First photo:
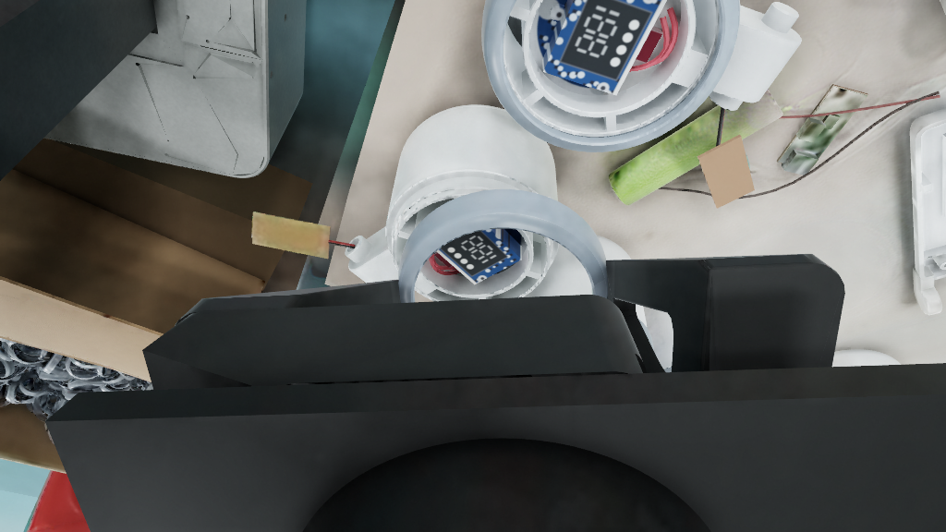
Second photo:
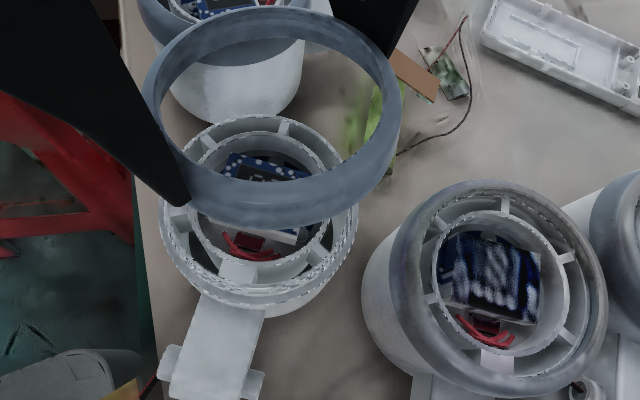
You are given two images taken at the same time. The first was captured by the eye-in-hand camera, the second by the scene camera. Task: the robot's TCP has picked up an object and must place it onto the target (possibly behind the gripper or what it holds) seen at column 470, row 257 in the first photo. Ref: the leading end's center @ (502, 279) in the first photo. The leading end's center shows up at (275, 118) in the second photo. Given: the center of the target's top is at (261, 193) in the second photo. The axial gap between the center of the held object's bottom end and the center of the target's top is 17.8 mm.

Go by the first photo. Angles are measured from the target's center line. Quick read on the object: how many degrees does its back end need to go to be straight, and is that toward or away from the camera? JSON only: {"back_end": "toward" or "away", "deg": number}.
{"back_end": "away", "deg": 9}
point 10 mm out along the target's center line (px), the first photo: (469, 280)
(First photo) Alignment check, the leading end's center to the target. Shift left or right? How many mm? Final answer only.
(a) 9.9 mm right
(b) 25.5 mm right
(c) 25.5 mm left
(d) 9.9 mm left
d
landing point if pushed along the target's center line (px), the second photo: (273, 152)
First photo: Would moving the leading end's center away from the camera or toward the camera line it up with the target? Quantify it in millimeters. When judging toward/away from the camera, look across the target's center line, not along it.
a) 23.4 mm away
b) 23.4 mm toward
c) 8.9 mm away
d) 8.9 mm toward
c
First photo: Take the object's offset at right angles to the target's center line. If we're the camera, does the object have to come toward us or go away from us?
away from us
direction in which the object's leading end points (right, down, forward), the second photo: [-0.04, 0.47, 0.88]
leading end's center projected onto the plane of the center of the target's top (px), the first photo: (502, 238)
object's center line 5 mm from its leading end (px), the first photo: (502, 290)
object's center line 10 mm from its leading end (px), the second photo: (273, 88)
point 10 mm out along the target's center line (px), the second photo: (261, 179)
